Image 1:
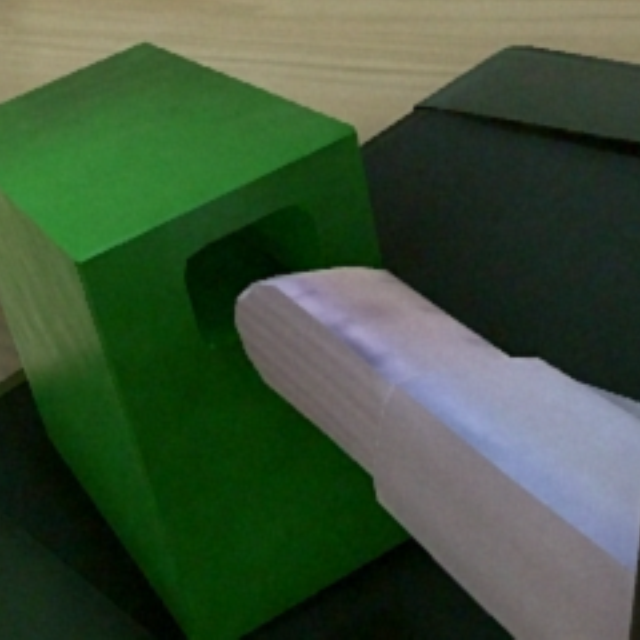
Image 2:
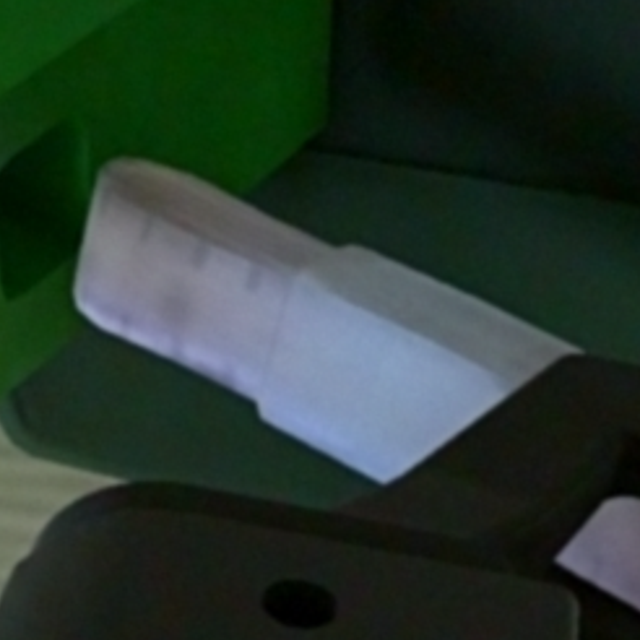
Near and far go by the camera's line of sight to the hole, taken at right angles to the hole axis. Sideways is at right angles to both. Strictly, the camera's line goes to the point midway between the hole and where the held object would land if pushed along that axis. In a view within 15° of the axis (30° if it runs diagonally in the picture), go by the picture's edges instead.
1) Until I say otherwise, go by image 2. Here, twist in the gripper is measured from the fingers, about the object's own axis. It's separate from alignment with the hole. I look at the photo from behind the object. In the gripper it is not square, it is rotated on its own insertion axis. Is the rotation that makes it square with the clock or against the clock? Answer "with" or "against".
against
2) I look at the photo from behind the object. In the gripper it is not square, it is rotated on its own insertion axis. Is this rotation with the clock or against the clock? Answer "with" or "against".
with
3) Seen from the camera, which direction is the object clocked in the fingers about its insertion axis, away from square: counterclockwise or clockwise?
clockwise
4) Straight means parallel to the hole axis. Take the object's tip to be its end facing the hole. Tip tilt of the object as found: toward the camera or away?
As found, the tip is tilted 2° toward the camera.
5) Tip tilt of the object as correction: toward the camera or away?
As correction, the tip should be tilted 2° away from the camera.
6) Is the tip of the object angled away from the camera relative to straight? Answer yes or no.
no
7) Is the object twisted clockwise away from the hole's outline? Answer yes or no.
Yes
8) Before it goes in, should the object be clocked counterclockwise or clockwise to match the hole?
counterclockwise
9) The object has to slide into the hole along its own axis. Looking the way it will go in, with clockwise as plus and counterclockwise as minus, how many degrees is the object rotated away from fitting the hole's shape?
+19°
